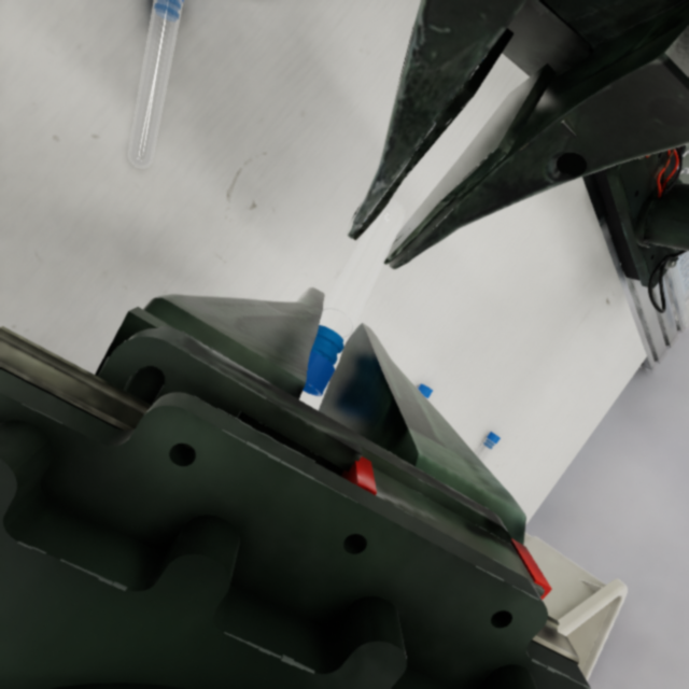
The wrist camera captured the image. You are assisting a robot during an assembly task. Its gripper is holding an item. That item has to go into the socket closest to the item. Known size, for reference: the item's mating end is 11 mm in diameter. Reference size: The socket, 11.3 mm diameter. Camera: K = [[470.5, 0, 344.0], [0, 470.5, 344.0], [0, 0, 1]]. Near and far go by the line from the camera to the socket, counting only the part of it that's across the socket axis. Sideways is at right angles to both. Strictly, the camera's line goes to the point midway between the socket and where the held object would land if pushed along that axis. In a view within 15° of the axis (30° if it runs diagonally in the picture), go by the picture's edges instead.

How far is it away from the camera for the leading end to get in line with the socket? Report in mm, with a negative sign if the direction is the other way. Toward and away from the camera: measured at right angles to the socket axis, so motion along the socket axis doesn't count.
7.7

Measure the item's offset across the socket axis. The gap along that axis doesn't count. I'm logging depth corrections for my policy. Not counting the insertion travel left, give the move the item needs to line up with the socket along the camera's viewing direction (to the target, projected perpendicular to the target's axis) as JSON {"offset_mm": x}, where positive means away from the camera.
{"offset_mm": 7.7}

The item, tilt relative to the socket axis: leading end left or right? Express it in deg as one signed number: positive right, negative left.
2

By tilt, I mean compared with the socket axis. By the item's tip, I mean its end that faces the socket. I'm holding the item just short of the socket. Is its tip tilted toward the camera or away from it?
Toward the camera.
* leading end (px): (329, 334)
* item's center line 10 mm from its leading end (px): (312, 364)
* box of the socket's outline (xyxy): [317, 309, 352, 337]
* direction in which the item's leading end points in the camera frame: [0.45, -0.84, 0.31]
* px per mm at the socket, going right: 3.2
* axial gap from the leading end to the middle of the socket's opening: 12.1 mm
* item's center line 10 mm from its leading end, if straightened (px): (316, 358)
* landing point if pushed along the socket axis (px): (342, 307)
